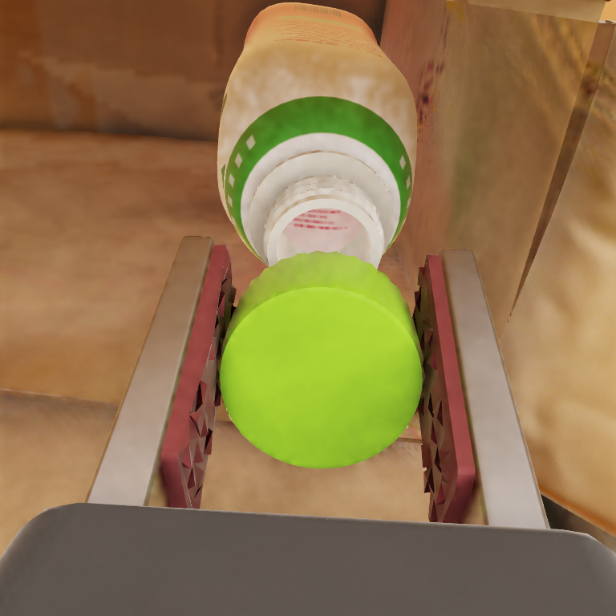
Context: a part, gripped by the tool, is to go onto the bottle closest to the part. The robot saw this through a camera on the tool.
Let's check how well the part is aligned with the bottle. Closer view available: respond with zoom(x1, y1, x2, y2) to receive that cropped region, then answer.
zoom(170, 70, 540, 440)
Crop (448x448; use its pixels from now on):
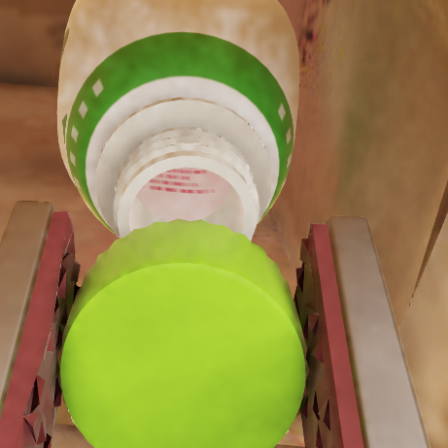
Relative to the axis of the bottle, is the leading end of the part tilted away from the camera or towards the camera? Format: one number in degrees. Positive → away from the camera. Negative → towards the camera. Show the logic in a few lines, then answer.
If it were straight, the part would be seen about 36° from end-on
It's seen about 23° from end-on
Its back end leans 36 - 23 = 13° towards the camera, so its leading end points away from the camera
Answer: +13
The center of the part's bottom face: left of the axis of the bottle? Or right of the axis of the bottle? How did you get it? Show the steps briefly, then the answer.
Leading end at x=184, y=326, bottle at x=187, y=220
Gap along the axis ≈ 32.5 mm
Pushed straight on, it lands at x=176, y=221
Its miss has a component of 10.1 px left
Scale that way ≈ 5.62 px/mm
Offset = 10.1 / 5.62 = 1.8 mm
Answer: left
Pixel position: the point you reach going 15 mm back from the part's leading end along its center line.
x=182, y=375
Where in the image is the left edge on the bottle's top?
x=117, y=226
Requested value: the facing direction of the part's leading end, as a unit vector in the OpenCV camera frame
[0.04, -0.35, 0.94]
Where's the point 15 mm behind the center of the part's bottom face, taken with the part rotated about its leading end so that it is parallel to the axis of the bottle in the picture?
x=189, y=396
